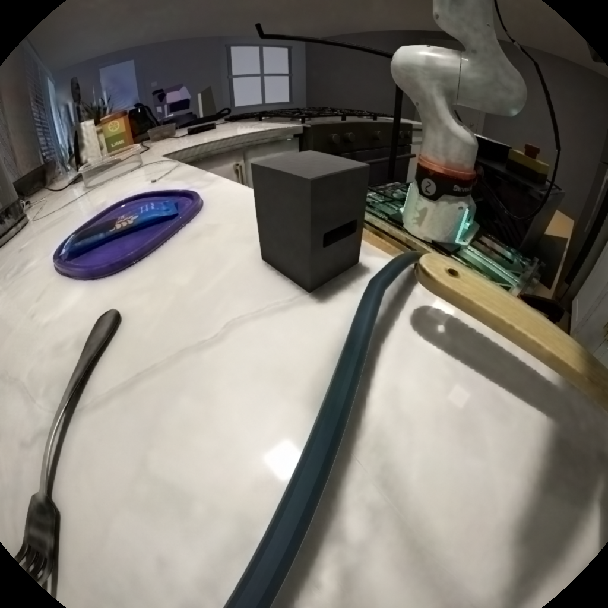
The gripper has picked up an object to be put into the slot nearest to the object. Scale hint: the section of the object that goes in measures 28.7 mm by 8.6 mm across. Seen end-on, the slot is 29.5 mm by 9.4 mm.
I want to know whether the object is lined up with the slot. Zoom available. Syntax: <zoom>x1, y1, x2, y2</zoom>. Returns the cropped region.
<zoom>248, 150, 608, 510</zoom>
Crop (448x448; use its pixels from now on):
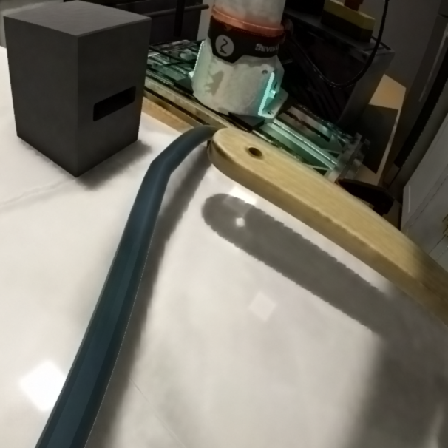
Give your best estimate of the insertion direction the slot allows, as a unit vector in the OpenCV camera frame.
[-0.67, -0.51, 0.53]
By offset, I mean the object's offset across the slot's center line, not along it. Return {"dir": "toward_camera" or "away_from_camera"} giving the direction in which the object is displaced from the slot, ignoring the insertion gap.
{"dir": "away_from_camera"}
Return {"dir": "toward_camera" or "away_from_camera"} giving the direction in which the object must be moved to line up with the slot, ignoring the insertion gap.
{"dir": "toward_camera"}
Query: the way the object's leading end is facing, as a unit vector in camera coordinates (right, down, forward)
[-0.72, -0.50, 0.48]
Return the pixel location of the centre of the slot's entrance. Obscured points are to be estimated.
[115, 102]
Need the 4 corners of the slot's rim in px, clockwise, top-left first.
[93, 104], [136, 85], [134, 101], [93, 122]
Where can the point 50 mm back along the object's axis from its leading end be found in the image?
[316, 200]
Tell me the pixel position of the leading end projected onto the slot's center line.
[202, 148]
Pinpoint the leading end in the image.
[212, 138]
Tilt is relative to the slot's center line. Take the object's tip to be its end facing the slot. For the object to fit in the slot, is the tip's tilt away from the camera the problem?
No
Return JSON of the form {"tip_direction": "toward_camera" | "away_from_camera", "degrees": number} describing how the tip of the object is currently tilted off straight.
{"tip_direction": "toward_camera", "degrees": 4.4}
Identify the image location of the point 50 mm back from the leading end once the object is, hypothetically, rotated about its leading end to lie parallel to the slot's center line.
[316, 201]
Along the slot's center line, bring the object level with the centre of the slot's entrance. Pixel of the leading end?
[128, 96]
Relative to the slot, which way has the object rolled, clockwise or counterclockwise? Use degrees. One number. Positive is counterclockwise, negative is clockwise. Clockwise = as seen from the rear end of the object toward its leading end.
-3.4
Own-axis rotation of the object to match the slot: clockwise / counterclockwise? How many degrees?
counterclockwise, 3.4°
